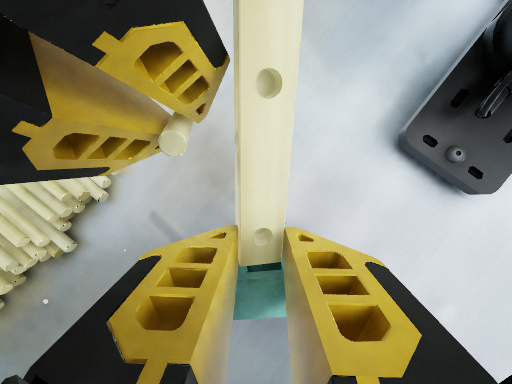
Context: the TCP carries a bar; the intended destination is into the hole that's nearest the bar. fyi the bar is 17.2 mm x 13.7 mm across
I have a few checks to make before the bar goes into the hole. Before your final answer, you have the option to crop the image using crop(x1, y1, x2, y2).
crop(90, 70, 350, 330)
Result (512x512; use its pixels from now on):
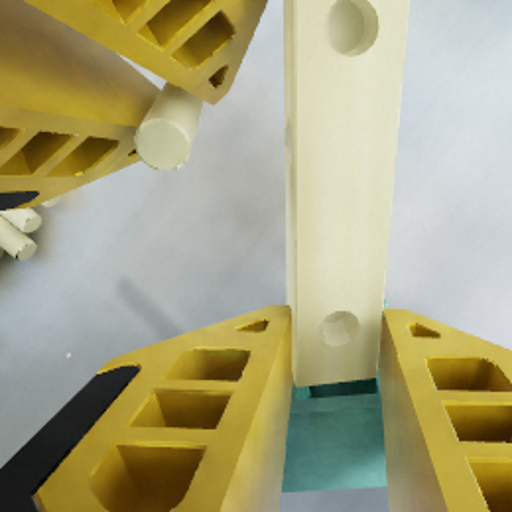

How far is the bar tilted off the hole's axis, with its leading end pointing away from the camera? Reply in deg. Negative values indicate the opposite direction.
-1

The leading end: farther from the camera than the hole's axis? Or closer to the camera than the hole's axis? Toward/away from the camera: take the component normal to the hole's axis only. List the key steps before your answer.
Leading end at (330, 362), hole at (336, 373)
Gap along the axis ≈ 10.9 mm
Pushed straight in, it lands at (336, 399)
Its miss has a component of 26.4 px closer to the camera
Scale that way ≈ 3.03 px/mm
Offset = 26.4 / 3.03 = 8.7 mm
Answer: Closer

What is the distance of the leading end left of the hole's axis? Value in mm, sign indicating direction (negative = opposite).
1.1

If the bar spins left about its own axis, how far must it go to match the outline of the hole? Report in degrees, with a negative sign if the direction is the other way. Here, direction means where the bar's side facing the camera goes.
13

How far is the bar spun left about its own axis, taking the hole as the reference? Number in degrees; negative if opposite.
-13

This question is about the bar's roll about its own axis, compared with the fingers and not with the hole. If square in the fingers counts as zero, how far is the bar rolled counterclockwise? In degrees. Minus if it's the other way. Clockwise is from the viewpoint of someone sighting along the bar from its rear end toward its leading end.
13

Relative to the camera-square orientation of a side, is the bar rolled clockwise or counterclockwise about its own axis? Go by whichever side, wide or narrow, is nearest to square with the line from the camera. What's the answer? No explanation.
Counterclockwise

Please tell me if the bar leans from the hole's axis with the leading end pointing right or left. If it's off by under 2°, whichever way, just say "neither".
Left

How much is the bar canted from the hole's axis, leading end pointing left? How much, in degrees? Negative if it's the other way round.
9
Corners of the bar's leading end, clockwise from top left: (287, 347), (360, 339), (377, 379), (295, 388)
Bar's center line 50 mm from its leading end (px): (338, 130)
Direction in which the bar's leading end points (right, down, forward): [-0.02, 0.91, 0.41]
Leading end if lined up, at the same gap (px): (331, 337)
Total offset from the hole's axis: 8.8 mm
